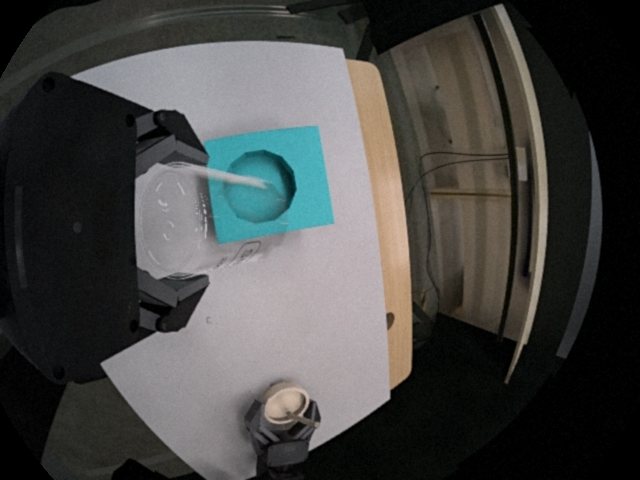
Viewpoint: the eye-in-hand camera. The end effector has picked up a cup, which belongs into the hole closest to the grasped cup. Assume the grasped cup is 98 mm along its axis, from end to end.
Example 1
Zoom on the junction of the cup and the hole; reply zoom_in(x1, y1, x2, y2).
zoom_in(80, 40, 370, 330)
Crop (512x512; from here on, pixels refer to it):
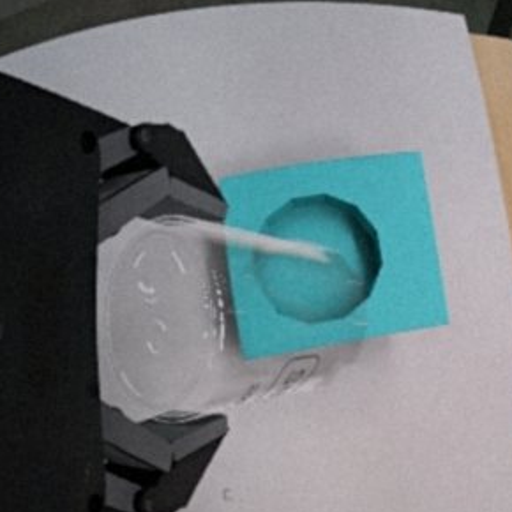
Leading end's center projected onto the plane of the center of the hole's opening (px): (304, 317)
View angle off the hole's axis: 9°
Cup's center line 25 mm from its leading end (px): (273, 316)
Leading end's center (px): (302, 316)

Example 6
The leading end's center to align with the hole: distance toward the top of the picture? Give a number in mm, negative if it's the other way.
35

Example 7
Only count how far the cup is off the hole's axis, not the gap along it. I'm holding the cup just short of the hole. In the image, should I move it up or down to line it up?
up

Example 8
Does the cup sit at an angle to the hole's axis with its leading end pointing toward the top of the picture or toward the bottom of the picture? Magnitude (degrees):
Up, 1°

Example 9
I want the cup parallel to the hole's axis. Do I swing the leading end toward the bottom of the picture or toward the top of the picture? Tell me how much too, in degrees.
Down, 1°

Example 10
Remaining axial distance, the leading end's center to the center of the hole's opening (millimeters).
Unclear from nearly end-on: probably 2 to 28 mm. A look from the side would settle it.
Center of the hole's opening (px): (316, 257)

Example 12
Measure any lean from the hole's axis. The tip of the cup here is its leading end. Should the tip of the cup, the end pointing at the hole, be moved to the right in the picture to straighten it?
No

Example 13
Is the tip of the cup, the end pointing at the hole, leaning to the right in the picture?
Yes

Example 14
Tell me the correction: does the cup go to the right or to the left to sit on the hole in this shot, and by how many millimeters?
To the right, 7 millimeters

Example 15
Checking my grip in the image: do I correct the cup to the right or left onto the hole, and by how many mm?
Right, 7 mm
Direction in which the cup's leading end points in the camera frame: [0.30, -0.08, 0.95]
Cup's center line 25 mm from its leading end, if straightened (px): (299, 315)
